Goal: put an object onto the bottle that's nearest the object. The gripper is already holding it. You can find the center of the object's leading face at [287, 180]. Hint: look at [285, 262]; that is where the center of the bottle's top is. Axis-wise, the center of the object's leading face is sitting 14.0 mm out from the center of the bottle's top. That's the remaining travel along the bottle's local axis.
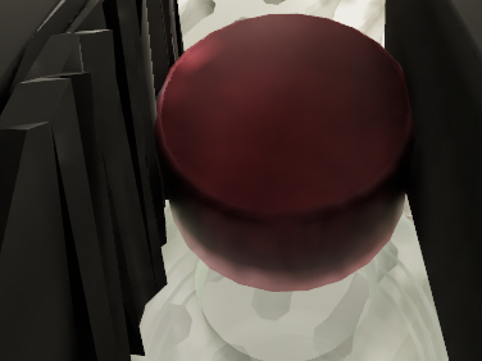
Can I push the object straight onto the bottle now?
No. Tilt the object's tail end 7 degrees toward the viewer, pivoting on its leading end. Shift the object 1 mm to the left and 4 mm toward the viewer. Then push it straight on.
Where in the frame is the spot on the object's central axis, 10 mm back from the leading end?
[285, 125]
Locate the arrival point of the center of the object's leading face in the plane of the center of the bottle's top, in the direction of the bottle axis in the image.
[288, 229]
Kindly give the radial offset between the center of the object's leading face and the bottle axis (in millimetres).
4 mm
